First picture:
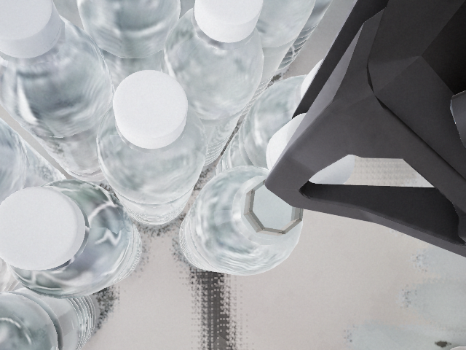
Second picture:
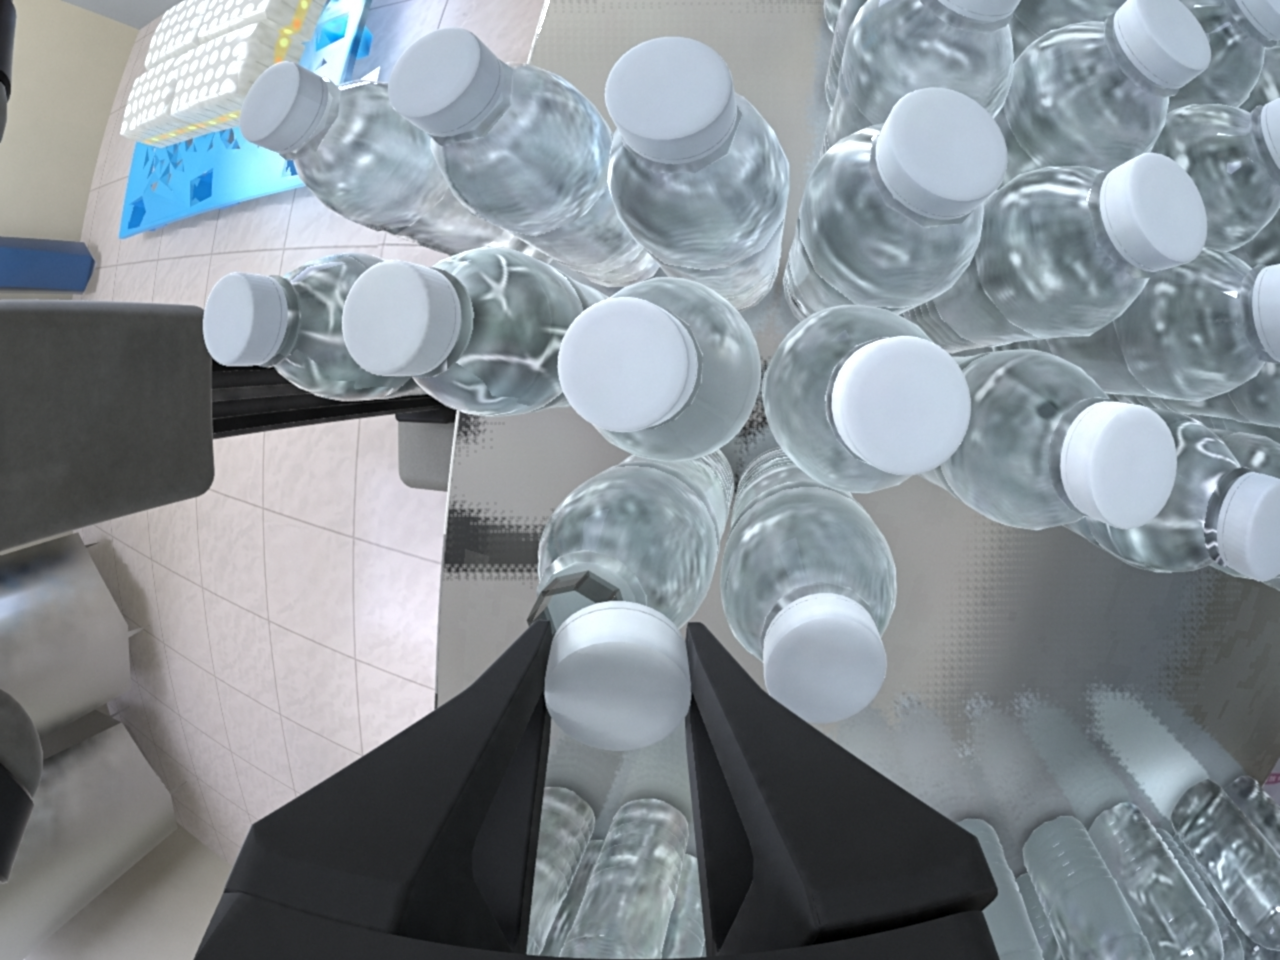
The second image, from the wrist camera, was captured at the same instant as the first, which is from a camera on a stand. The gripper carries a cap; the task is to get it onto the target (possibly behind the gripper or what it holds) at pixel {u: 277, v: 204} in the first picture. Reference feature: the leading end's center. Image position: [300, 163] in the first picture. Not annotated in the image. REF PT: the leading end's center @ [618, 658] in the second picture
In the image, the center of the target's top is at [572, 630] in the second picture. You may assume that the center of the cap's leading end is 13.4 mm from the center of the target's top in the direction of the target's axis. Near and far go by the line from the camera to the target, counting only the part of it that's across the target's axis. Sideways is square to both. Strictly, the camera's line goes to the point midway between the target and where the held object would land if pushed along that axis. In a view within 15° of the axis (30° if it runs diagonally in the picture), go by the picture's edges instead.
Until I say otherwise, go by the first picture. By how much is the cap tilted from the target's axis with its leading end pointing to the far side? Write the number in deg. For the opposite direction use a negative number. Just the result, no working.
-15
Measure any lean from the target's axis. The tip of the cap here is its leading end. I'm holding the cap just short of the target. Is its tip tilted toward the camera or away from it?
Toward the camera.
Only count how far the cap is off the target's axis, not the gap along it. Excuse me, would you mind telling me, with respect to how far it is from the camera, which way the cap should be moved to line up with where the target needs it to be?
Nearer the camera
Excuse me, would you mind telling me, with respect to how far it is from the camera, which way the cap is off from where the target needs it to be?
Too far from the camera
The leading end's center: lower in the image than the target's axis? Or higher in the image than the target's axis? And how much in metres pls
Higher, 0.0090 m
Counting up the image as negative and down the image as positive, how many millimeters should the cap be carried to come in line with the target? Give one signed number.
+9.0 mm
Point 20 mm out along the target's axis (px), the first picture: [293, 196]
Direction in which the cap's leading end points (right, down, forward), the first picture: [-0.39, 0.32, 0.86]
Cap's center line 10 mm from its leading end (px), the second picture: [617, 687]
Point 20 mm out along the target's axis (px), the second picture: [542, 668]
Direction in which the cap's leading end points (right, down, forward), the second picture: [-0.02, -0.31, 0.95]
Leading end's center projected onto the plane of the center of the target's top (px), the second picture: [632, 631]
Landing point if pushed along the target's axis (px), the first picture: [288, 171]
